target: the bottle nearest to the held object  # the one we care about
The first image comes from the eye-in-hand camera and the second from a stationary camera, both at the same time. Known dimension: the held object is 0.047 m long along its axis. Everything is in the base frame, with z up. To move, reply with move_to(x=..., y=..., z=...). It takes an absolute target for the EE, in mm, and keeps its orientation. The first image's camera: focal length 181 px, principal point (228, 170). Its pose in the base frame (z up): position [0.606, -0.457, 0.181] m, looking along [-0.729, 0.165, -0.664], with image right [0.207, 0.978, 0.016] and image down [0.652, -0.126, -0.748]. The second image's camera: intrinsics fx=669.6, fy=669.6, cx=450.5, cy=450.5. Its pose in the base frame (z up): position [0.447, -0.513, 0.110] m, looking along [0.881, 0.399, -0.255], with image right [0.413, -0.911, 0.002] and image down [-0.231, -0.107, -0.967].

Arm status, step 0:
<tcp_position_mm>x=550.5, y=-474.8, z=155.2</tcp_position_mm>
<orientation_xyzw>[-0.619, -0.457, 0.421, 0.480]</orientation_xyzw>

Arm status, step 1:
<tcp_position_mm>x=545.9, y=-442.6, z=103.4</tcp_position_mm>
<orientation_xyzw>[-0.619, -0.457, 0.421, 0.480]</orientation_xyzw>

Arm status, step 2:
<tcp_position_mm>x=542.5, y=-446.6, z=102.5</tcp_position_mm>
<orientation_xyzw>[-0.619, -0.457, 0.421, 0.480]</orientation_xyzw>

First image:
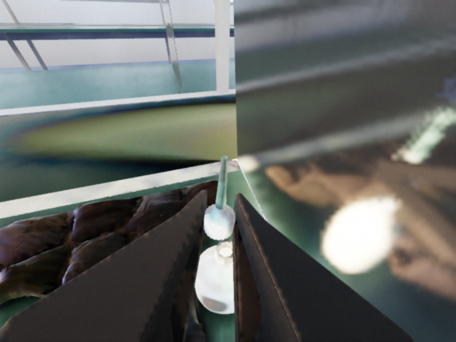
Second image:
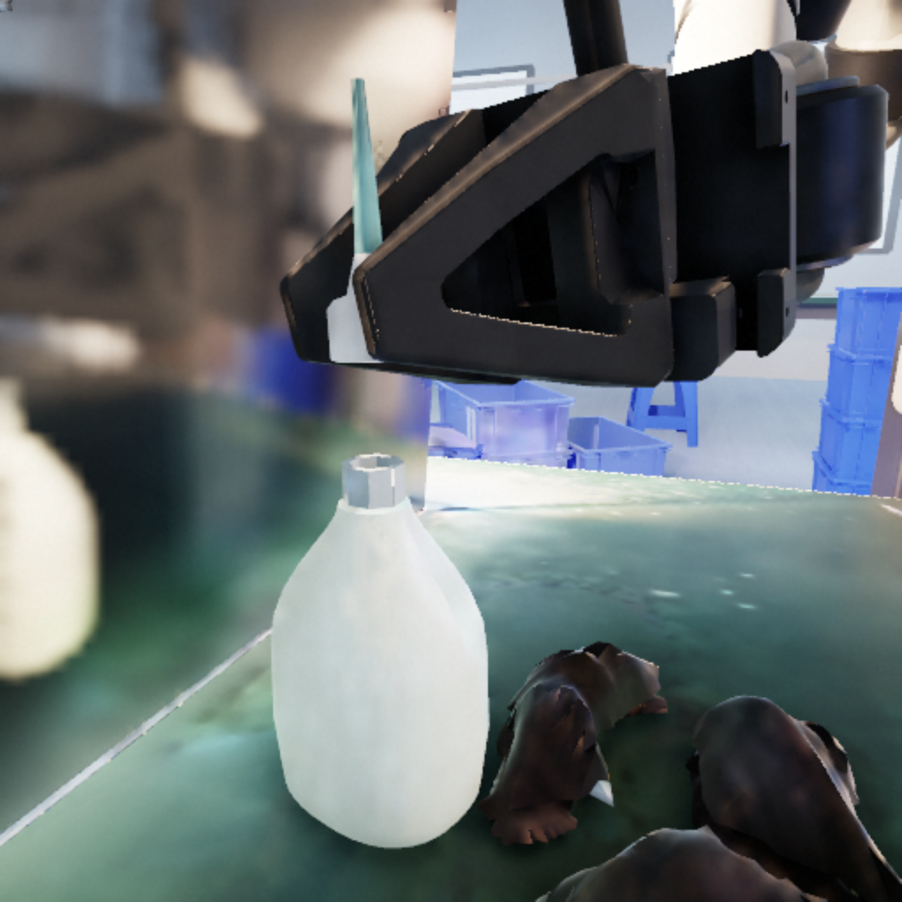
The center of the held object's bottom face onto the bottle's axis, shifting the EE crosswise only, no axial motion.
move_to(x=545.9, y=-443.3, z=102.5)
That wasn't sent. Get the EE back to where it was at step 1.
move_to(x=545.9, y=-442.6, z=103.4)
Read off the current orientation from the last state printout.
[-0.619, -0.457, 0.421, 0.480]
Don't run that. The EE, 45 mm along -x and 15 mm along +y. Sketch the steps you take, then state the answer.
Now at x=542.5, y=-446.6, z=102.5
Move by x=-45.0, y=15.0, z=0.0
x: 542.5 - 45.0 = 497.5
y: -446.6 + 15.0 = -431.6
z: 102.5 + 0.0 = 102.5
=> move_to(x=497.5, y=-431.6, z=102.5)
